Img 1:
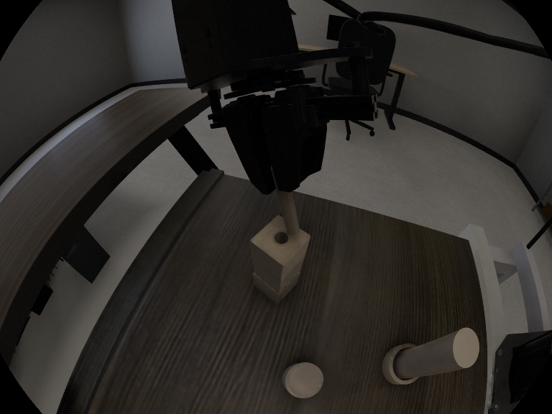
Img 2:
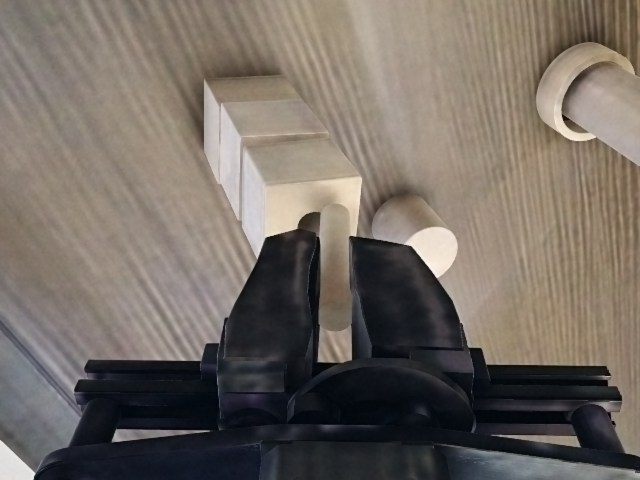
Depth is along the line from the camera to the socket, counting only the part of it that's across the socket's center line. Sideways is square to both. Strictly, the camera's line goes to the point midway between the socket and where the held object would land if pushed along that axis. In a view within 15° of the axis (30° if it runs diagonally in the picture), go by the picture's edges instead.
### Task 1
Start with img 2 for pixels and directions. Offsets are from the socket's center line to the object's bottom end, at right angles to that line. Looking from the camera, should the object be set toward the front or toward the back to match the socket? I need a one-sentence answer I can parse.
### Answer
It should be set toward the back.
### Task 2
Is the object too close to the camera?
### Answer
Yes.
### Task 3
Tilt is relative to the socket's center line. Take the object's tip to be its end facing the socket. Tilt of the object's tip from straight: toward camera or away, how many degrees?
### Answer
Away, 11.1°
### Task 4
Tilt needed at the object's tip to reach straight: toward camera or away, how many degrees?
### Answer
Toward, 11.1°
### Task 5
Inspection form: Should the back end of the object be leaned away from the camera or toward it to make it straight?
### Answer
The back end should be leaned 11.1° away from the camera.
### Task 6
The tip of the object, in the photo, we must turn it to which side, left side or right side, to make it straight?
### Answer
left
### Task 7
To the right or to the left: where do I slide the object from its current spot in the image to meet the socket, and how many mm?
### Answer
To the left, 7.0 mm
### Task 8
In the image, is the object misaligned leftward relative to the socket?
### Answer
No
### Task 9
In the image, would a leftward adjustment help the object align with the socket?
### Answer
Yes
